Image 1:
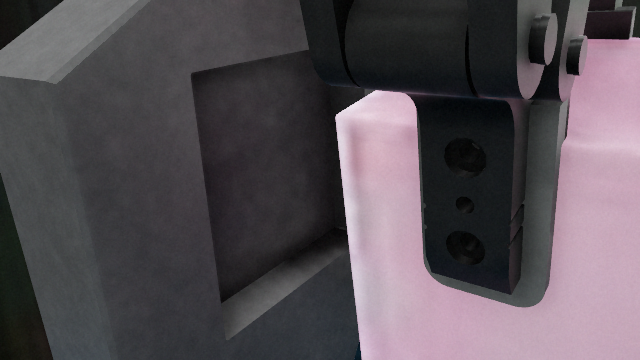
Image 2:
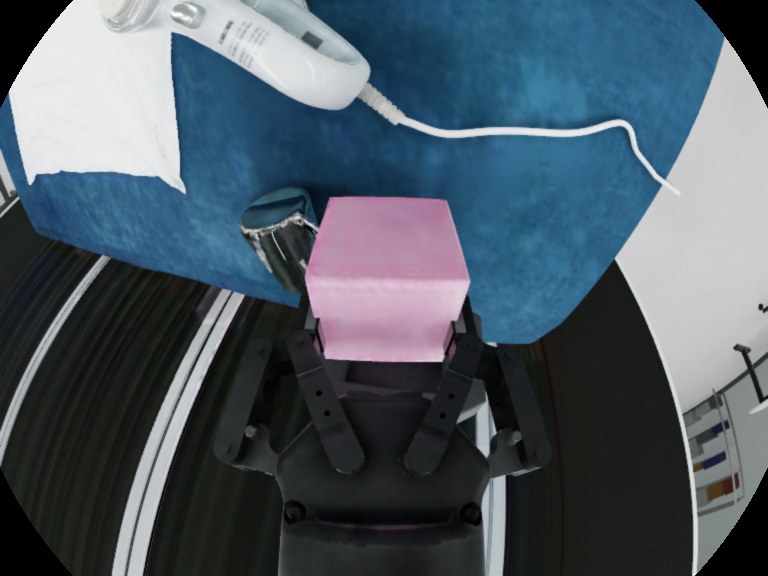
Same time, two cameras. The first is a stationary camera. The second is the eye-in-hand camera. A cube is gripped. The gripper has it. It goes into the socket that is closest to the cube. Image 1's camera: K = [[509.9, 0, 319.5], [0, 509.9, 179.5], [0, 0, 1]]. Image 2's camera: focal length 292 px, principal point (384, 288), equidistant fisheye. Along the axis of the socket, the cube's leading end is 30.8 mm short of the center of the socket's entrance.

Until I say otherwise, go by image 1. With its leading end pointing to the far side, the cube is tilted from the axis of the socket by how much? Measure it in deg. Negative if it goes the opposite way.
0
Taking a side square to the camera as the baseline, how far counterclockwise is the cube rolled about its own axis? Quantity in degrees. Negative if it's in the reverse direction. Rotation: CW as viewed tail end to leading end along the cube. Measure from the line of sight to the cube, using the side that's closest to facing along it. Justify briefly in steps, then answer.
Across its leading end, its midline runs from (413, 66) to (420, 289)
Square to the camera, that would run from (442, 66) to (391, 312)
So it's rolled about 31° counterclockwise
Answer: 31
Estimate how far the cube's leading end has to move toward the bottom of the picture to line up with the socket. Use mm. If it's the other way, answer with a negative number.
2.3
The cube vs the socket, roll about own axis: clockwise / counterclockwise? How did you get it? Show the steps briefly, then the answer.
Across its leading end, its midline runs from (413, 66) to (420, 289)
Matched to the socket, that would run from (420, 62) to (414, 297)
So it's rolled about 7° counterclockwise
Answer: counterclockwise
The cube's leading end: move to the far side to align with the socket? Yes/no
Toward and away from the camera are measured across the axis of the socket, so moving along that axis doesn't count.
no
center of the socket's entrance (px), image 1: (301, 175)
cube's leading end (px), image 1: (417, 190)
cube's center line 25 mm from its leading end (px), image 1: (510, 209)
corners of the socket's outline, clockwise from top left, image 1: (189, 72), (363, 38), (367, 235), (226, 341)
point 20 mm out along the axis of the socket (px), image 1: (361, 187)
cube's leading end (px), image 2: (384, 316)
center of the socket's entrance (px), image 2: (398, 346)
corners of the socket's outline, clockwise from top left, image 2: (359, 304), (446, 314), (444, 394), (341, 381)
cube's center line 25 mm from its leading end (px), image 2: (385, 290)
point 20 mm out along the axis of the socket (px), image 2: (400, 330)
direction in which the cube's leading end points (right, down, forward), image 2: [-0.03, 0.68, 0.73]
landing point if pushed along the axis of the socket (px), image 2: (383, 341)
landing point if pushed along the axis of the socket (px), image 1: (325, 172)
